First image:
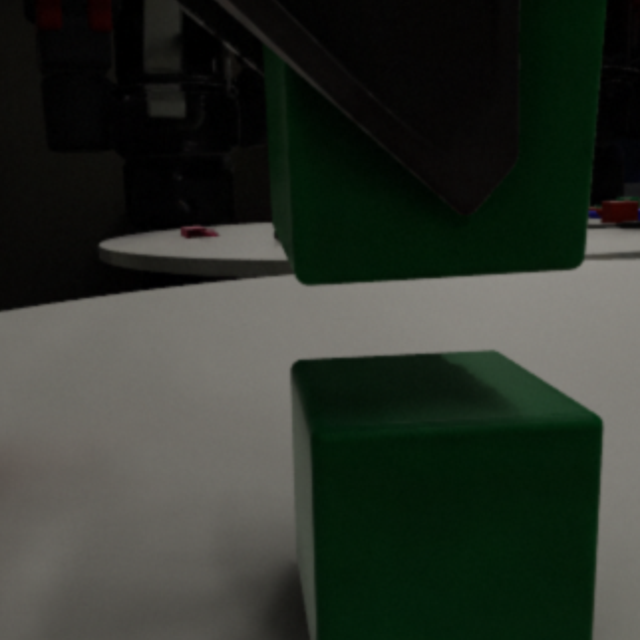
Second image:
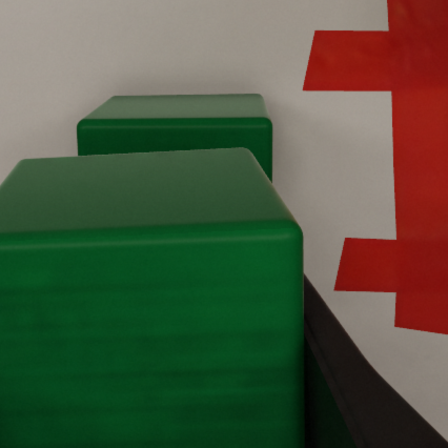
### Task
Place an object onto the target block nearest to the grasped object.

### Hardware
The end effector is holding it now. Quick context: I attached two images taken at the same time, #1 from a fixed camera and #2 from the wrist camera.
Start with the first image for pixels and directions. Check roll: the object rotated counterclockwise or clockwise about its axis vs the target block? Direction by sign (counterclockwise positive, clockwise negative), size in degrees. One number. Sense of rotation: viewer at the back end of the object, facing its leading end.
1
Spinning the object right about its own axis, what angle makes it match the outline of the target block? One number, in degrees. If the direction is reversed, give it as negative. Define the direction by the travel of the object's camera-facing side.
-1
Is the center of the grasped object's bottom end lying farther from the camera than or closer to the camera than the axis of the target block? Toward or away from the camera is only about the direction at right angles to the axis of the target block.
farther
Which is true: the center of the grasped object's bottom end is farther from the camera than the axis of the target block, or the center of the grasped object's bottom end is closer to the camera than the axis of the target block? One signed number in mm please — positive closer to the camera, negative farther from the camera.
-4.2
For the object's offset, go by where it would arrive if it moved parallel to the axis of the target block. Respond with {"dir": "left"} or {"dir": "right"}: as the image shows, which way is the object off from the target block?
{"dir": "left"}
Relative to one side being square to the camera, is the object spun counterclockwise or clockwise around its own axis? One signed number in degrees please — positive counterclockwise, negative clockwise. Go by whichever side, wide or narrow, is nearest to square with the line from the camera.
15
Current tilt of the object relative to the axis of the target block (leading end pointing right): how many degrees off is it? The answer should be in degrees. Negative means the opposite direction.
-1
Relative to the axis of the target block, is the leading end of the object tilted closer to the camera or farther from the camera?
farther
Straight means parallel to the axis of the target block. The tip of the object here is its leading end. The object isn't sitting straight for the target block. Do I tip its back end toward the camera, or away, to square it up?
Away
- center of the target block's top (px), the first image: (422, 380)
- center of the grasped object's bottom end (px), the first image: (405, 248)
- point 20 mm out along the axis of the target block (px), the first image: (422, 281)
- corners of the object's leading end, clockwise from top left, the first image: (273, 231), (481, 220), (587, 272), (296, 290)
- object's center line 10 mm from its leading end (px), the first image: (406, 198)
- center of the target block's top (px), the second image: (172, 215)
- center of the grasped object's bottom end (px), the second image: (139, 260)
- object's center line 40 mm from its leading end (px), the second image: (136, 356)
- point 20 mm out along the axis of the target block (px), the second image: (164, 243)
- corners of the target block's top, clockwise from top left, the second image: (74, 122), (271, 120), (269, 308), (84, 301)
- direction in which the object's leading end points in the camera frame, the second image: [0.04, -0.21, 0.98]
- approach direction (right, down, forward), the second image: [0.17, -0.21, 0.96]
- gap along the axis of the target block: 26.0 mm
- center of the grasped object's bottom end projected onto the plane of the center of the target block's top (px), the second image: (154, 223)
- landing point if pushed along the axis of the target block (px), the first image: (406, 375)
